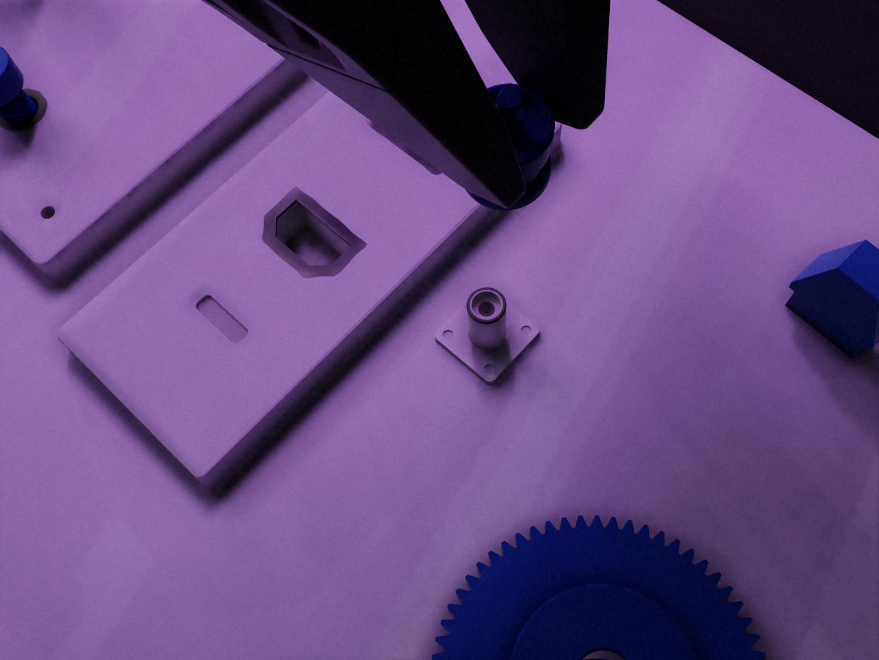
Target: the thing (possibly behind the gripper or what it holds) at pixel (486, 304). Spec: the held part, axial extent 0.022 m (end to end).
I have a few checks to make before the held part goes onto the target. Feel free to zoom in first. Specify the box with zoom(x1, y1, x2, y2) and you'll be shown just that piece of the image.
zoom(210, 20, 600, 410)
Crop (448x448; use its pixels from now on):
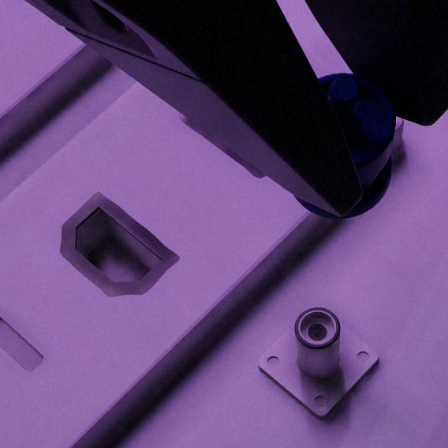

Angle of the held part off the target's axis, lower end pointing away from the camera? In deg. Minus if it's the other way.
7

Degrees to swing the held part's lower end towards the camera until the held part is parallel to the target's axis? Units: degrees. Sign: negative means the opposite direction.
7

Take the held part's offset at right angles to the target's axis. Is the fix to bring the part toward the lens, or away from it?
Toward the lens, 0.6 mm.

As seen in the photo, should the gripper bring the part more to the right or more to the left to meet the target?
It should bring it more to the left.

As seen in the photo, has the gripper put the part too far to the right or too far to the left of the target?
It has put it too far to the right.
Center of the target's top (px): [317, 327]
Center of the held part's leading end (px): [339, 172]
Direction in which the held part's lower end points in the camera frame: [0.04, 0.28, 0.96]
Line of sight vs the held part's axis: 26°
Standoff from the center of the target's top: 49.9 mm
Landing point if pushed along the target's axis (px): [336, 323]
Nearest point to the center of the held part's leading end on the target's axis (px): [313, 177]
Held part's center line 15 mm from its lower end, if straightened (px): [340, 107]
